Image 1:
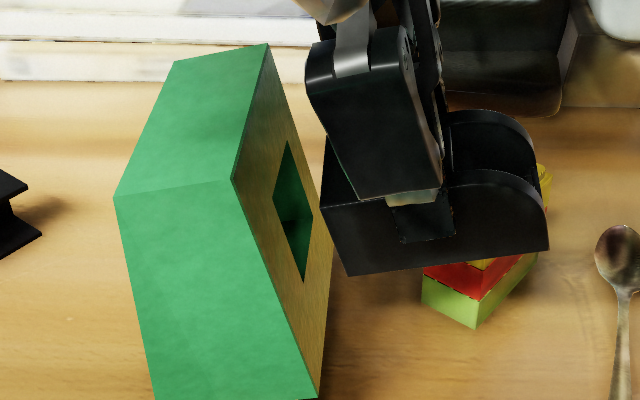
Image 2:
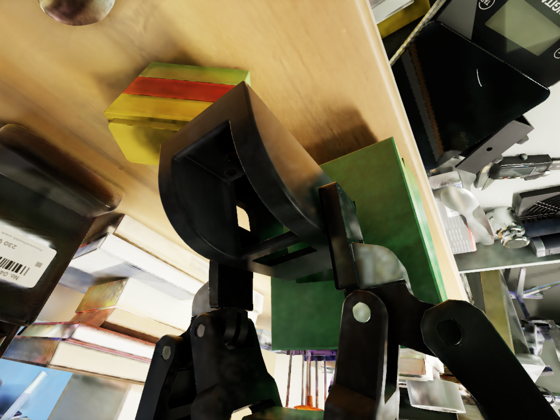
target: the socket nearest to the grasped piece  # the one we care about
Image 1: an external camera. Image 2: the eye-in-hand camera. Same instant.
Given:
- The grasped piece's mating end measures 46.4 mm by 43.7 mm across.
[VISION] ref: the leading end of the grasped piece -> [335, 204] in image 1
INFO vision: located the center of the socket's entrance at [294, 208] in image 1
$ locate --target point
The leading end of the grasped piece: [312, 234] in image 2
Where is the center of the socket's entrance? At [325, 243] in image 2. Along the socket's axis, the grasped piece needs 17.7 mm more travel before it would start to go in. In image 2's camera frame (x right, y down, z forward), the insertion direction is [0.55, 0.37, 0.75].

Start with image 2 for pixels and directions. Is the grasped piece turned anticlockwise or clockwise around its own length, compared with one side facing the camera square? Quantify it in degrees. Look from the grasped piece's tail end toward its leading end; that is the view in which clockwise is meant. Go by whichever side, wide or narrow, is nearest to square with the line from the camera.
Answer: 36 degrees clockwise

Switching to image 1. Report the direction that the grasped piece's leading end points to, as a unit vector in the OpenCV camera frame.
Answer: [-0.96, 0.13, 0.23]

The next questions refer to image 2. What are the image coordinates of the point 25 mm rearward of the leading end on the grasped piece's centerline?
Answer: [290, 219]

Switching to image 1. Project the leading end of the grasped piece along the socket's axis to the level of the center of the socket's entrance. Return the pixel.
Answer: [294, 210]

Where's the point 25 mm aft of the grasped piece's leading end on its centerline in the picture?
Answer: [395, 196]

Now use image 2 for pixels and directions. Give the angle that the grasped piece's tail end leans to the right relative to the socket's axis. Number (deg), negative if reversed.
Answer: 1

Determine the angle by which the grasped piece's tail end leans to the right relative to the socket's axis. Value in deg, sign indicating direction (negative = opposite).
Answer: 1

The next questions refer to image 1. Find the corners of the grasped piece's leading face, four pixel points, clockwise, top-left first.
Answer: [324, 129], [349, 199], [346, 278], [318, 209]

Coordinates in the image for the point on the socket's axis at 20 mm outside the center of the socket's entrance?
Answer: [340, 201]

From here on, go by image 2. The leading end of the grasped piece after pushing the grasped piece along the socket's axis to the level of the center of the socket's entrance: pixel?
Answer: [326, 243]

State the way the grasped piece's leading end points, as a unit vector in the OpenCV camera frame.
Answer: [0.54, 0.38, 0.75]

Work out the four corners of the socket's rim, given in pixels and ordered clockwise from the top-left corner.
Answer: [292, 218], [354, 199], [368, 276], [296, 287]

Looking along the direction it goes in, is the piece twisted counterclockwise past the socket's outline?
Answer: Yes.

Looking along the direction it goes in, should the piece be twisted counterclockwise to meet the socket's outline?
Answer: No.

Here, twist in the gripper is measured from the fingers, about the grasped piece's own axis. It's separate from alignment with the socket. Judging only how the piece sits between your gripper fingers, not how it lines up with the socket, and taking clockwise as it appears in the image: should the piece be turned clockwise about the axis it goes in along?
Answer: Yes

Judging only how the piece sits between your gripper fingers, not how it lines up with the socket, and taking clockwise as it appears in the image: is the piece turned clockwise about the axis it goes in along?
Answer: No

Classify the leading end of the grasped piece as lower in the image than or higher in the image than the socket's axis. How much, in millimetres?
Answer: 0.2 mm higher

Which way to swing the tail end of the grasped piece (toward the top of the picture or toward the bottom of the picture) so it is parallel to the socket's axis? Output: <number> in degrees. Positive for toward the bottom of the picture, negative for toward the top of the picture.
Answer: 0

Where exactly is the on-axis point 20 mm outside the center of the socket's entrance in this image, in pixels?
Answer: [310, 234]
